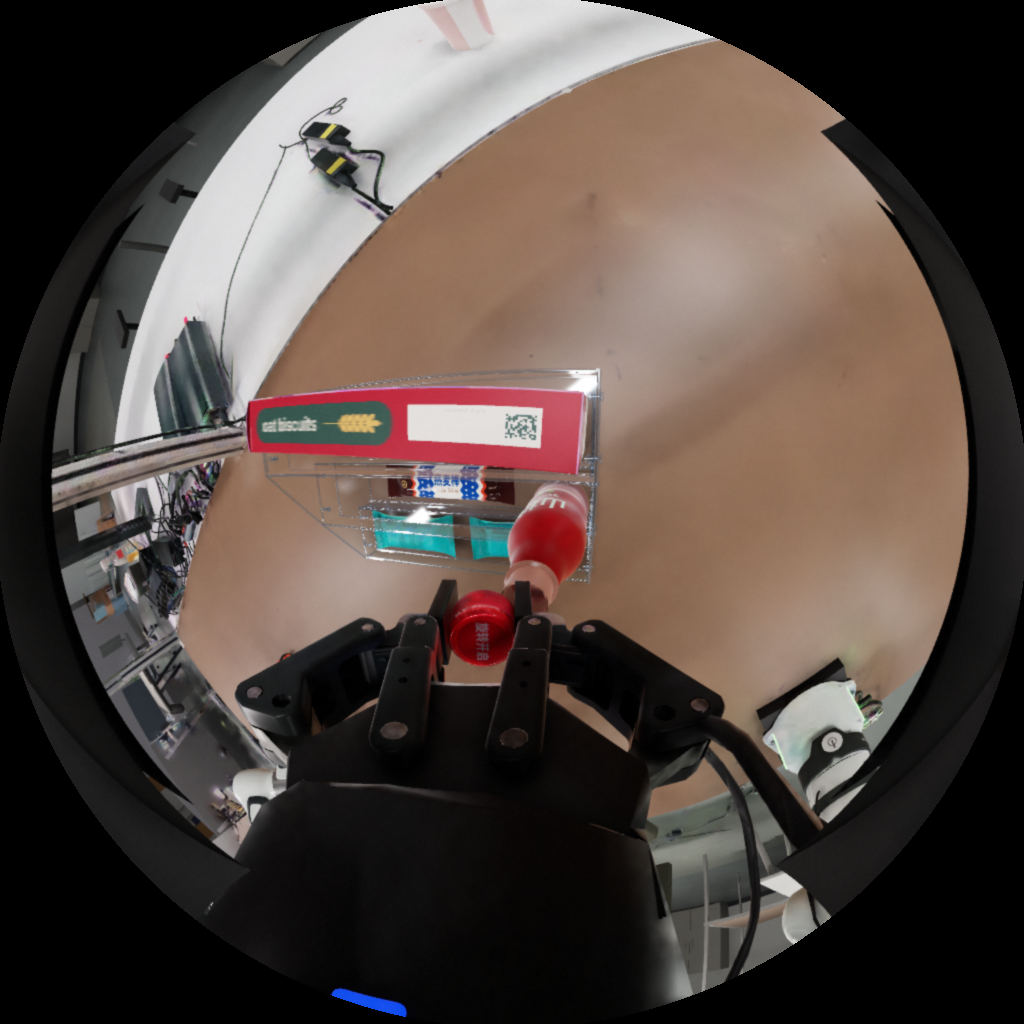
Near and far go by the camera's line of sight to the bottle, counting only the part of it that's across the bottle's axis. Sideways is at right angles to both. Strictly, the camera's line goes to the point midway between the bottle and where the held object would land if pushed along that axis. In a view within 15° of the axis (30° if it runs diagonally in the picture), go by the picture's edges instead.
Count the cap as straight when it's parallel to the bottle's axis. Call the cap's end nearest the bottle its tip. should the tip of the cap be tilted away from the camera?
no
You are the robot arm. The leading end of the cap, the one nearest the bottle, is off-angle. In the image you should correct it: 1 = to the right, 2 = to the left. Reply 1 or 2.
1
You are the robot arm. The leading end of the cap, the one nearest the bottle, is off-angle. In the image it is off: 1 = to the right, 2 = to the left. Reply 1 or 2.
2
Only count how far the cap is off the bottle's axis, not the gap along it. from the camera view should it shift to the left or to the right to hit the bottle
to the right
